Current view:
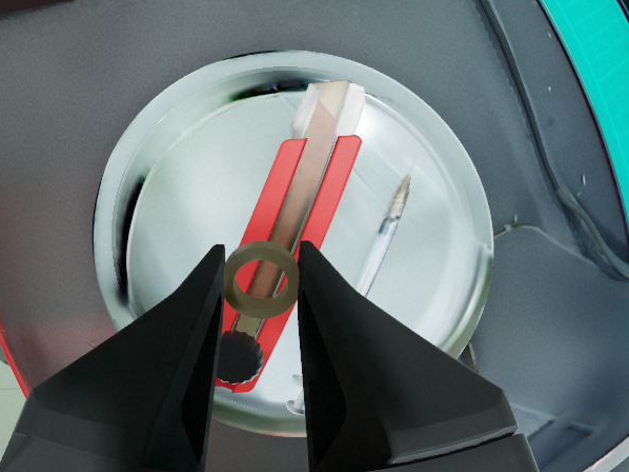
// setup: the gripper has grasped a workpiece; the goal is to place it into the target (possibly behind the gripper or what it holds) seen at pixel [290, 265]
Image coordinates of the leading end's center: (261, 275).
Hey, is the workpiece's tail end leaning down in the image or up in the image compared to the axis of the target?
Down

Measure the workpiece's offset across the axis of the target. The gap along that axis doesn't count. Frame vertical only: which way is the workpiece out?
Toward the top

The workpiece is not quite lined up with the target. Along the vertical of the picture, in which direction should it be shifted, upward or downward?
Downward
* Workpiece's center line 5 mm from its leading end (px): (260, 282)
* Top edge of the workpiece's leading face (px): (261, 240)
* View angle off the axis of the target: 14°

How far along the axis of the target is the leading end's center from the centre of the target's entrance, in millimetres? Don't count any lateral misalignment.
Unclear from nearly end-on: roughly 7 to 22 mm. A side view would settle it.
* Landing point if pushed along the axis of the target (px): (266, 263)
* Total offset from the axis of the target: 8.7 mm
